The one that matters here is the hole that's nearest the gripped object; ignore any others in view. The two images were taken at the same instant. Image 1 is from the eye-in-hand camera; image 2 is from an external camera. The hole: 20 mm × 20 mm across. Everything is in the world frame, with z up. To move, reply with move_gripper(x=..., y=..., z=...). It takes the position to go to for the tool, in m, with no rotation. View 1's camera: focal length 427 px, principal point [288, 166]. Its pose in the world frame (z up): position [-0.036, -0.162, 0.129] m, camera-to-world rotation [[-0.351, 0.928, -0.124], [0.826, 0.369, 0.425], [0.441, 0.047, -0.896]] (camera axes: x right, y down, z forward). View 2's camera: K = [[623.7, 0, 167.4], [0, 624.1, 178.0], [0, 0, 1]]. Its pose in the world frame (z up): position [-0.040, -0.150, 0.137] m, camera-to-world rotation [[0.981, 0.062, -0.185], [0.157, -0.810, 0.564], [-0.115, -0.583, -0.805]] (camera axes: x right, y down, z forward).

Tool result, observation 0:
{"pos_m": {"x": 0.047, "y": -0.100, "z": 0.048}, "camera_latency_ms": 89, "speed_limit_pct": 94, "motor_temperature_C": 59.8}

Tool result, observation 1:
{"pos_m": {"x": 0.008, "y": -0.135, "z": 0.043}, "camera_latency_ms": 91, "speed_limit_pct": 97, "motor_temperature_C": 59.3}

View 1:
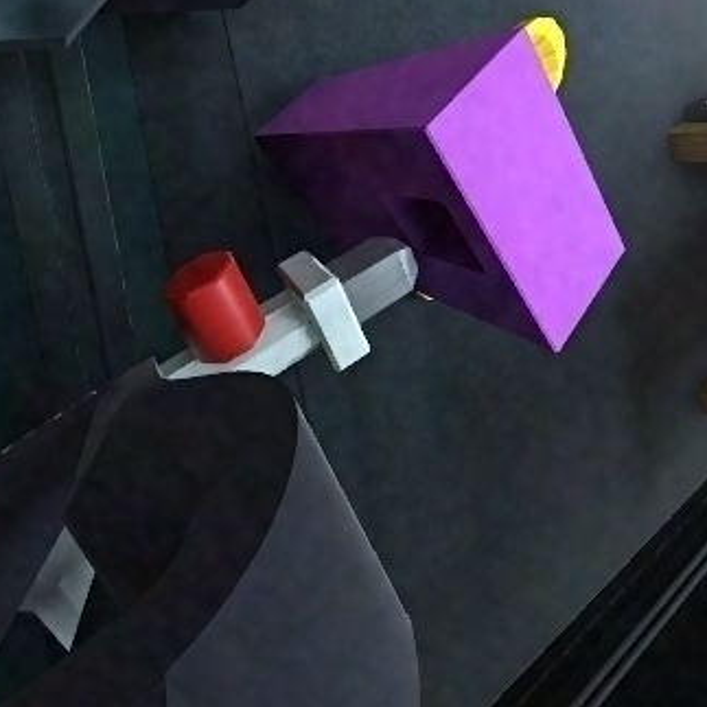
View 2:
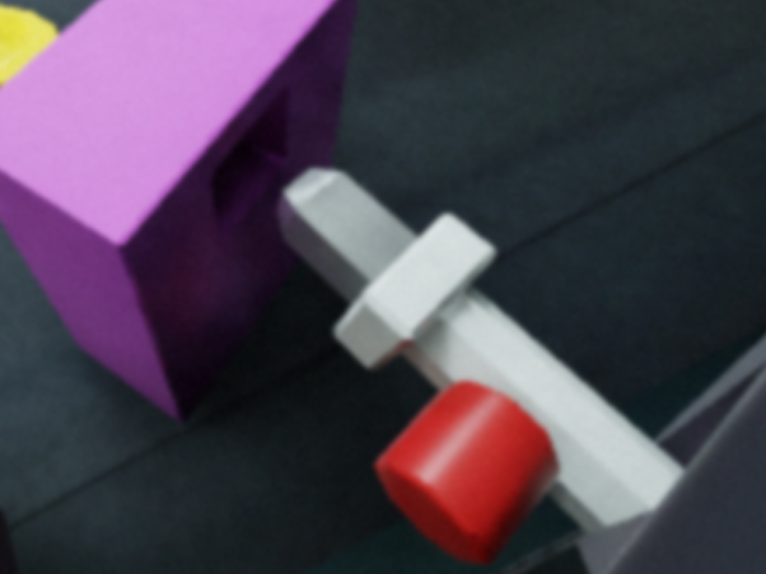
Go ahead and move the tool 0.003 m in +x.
move_gripper(x=0.011, y=-0.135, z=0.043)
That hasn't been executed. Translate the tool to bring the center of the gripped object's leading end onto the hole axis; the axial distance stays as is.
move_gripper(x=0.007, y=-0.136, z=0.045)
